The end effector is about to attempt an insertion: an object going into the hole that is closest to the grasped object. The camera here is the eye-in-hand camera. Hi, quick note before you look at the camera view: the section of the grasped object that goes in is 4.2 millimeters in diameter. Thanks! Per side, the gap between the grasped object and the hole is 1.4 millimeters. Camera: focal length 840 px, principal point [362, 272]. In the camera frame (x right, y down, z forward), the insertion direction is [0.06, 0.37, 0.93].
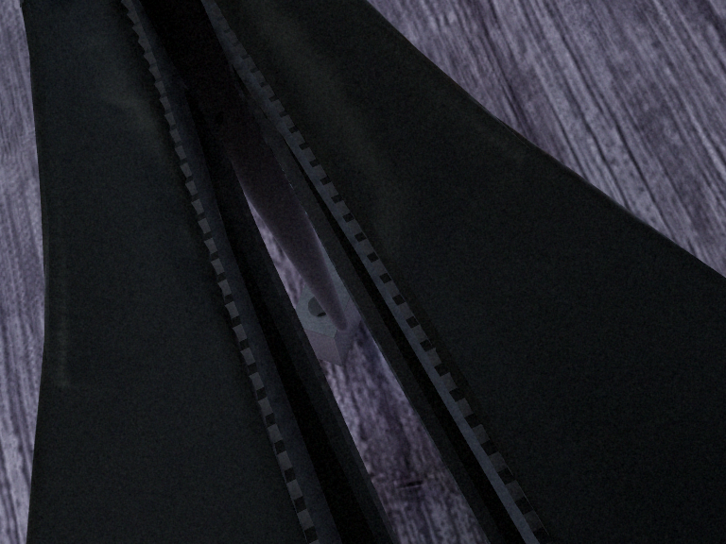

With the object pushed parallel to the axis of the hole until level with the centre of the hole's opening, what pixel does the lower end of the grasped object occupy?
[343, 328]

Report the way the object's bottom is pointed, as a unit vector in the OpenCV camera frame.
[0.05, 0.21, 0.98]

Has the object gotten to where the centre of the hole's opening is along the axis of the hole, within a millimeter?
Yes

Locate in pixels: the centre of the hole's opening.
[319, 305]

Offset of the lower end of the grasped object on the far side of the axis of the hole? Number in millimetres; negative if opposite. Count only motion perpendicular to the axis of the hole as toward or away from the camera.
-9.2

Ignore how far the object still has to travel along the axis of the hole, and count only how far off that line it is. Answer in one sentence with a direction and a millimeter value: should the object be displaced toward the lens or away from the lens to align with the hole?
It should be displaced 9.2 mm away from the lens.

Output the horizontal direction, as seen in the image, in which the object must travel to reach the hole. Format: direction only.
left

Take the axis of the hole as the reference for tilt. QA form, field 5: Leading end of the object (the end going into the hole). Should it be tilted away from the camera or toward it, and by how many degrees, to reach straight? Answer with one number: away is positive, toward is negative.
-9.0°

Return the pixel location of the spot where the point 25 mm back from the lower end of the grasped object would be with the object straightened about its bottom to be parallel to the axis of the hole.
[336, 300]
